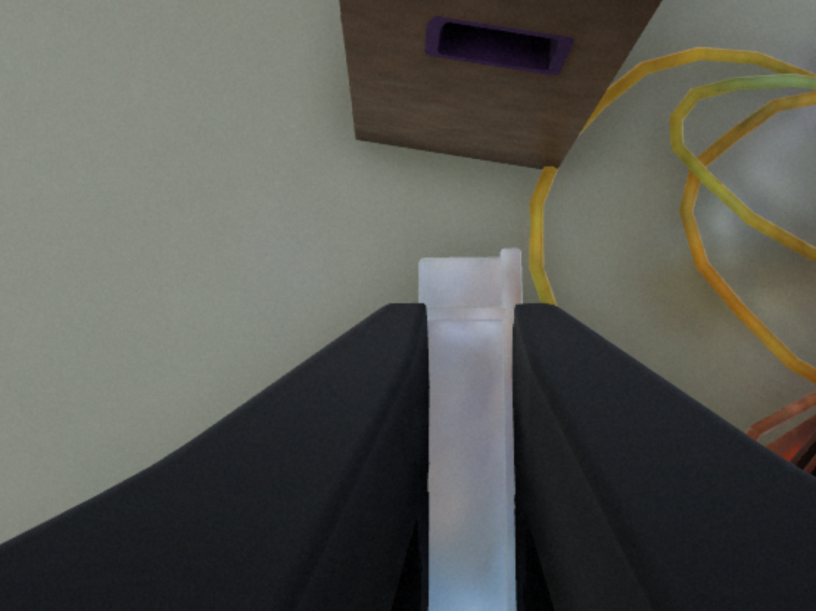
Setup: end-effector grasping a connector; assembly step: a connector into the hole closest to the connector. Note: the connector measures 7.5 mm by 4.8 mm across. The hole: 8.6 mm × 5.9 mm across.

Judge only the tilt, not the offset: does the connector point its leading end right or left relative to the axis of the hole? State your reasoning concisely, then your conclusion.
Leading end at (470, 254)
20 mm back along its center line: (472, 534)
If it were straight, that would be at (429, 531)
The difference has a component of 43.2 px right
At about 14.31 px/mm, that's 43.2 / 14.31 = 3.0 mm
Its rear end leans asin(3.0 / 20) = 9° that way, so its leading end points left
So: Left
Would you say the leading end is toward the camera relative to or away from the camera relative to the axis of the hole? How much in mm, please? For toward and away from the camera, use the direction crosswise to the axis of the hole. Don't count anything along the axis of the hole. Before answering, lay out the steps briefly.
Leading end at (470, 254), hole at (496, 47)
Gap along the axis ≈ 15.0 mm
Pushed straight in, it lands at (497, 69)
Its miss has a component of 22.5 px away from the camera
Scale that way ≈ 5.24 px/mm
Offset = 22.5 / 5.24 = 4.3 mm
So: Away, 4.3 mm
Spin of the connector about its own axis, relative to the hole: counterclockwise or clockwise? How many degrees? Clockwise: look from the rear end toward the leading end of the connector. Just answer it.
Counterclockwise, 6 degrees
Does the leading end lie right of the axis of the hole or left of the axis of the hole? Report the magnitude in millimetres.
Right, 0.3 mm
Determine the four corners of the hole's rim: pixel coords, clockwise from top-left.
(441, 21), (559, 40), (546, 71), (437, 53)
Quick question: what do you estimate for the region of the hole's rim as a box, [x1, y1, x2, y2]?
[437, 21, 559, 71]
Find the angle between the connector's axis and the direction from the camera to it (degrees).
79 degrees
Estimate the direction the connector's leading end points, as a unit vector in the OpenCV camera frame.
[0.00, -0.97, 0.24]
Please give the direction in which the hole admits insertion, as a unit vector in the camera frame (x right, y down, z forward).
[0.15, -0.96, 0.24]
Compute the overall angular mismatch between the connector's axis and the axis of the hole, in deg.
9 degrees
